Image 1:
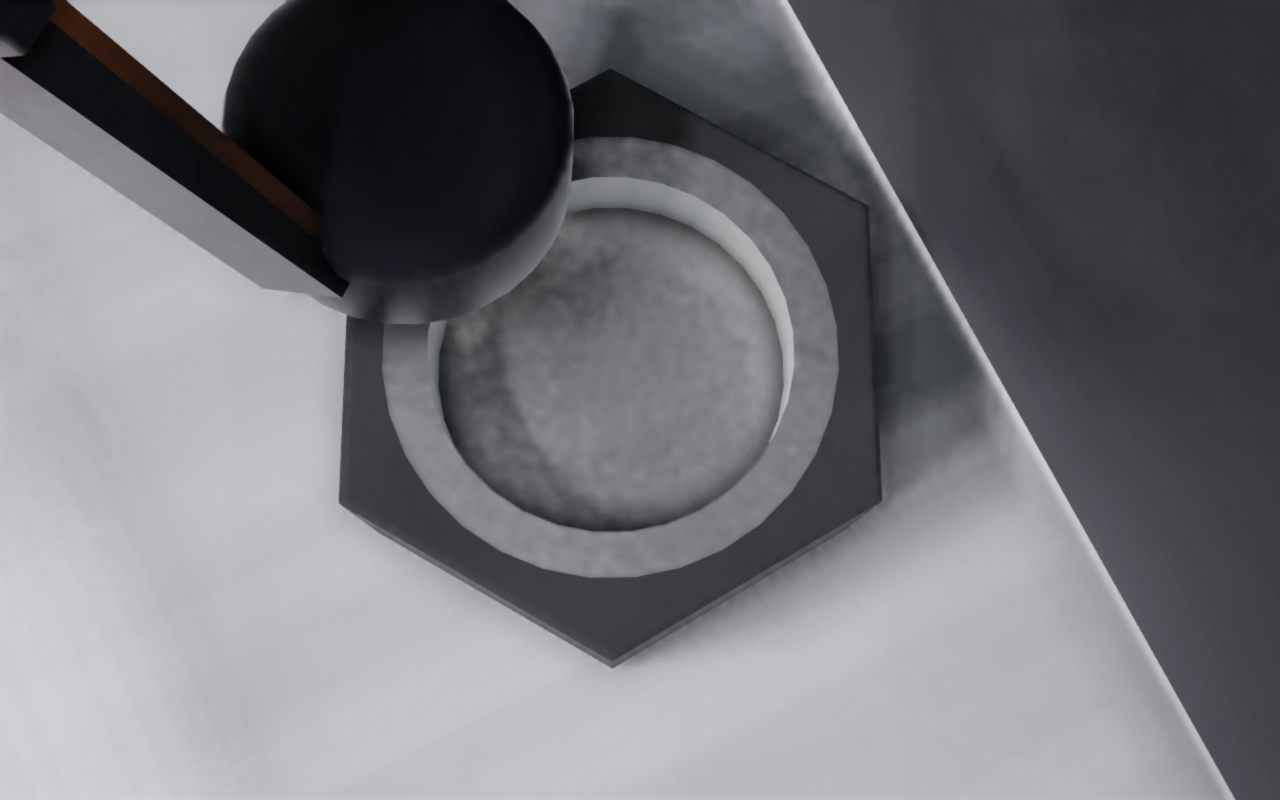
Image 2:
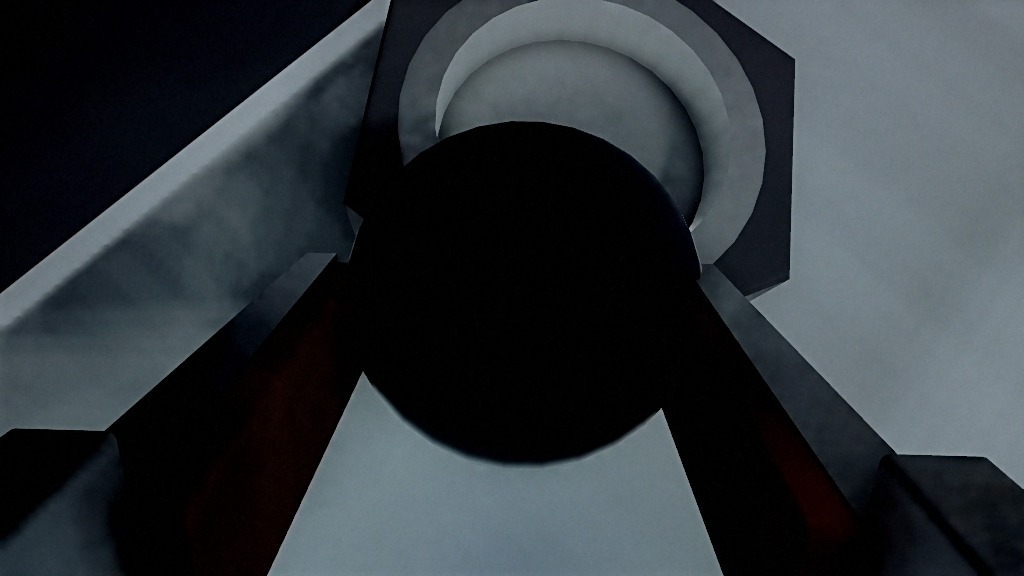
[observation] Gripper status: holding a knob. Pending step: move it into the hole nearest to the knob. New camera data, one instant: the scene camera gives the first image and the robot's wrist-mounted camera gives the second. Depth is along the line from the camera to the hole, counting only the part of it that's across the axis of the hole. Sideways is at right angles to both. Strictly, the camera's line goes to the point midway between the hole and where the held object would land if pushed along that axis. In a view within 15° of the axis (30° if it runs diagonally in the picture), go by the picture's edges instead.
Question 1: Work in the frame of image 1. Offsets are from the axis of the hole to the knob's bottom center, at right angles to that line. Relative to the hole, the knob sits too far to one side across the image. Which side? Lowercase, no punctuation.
left

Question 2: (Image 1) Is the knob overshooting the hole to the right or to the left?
left

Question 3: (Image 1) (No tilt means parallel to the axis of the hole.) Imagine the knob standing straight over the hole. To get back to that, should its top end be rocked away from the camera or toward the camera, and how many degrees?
Toward the camera, 4 degrees.

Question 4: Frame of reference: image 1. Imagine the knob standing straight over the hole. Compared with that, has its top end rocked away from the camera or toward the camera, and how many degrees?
Away from the camera, 4 degrees.

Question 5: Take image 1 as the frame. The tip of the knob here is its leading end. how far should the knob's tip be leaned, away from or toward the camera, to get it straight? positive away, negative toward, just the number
+4°

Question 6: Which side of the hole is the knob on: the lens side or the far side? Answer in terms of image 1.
the far side

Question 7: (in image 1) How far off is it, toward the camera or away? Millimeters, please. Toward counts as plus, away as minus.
-28.9 mm

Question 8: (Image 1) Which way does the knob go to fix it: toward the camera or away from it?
Toward the camera, 28.9 mm.

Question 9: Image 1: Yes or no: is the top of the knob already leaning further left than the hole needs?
no

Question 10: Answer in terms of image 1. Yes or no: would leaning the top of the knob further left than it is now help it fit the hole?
yes

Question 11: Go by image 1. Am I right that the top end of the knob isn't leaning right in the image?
No
